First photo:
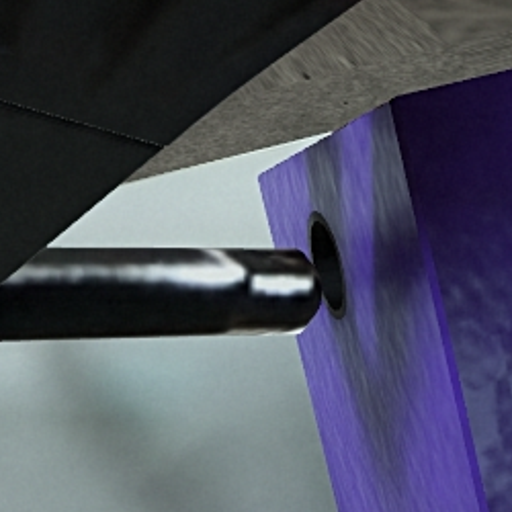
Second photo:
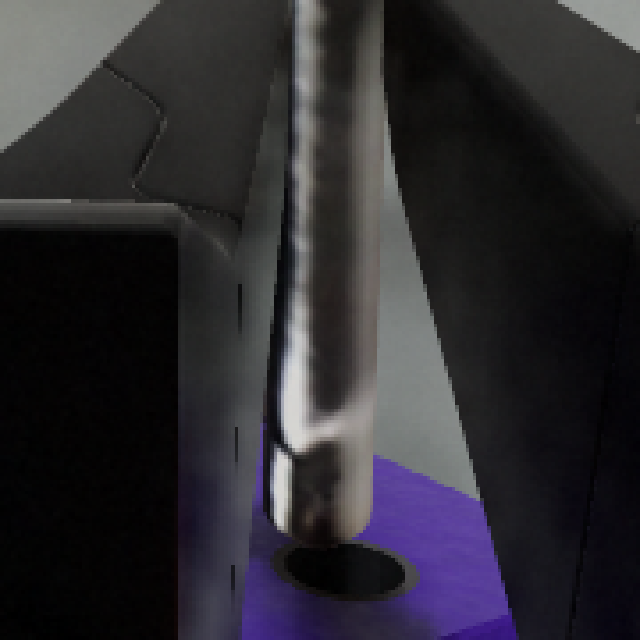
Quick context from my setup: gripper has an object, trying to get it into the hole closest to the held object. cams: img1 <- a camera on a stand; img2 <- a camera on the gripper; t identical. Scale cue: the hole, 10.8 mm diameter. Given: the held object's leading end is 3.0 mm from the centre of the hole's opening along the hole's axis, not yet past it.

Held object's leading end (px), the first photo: [310, 291]
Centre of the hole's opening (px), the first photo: [326, 266]
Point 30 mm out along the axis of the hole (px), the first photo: [79, 329]
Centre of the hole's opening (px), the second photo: [344, 567]
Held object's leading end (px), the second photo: [315, 525]
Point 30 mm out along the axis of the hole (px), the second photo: [350, 216]
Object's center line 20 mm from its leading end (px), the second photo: [321, 317]
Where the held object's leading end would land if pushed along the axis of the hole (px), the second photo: [315, 560]
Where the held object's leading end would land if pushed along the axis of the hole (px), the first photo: [334, 285]
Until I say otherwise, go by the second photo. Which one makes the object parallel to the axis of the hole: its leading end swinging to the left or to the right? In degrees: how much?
1 degree right
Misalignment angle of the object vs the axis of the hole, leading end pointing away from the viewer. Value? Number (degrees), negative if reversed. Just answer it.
17
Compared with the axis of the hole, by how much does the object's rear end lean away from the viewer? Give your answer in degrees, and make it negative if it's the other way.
-17
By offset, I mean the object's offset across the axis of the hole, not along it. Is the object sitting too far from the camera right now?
Yes
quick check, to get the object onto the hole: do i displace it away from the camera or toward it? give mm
toward the camera, 0.8 mm
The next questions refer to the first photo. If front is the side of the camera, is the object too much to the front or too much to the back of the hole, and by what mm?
Too much to the front, 1.3 mm.
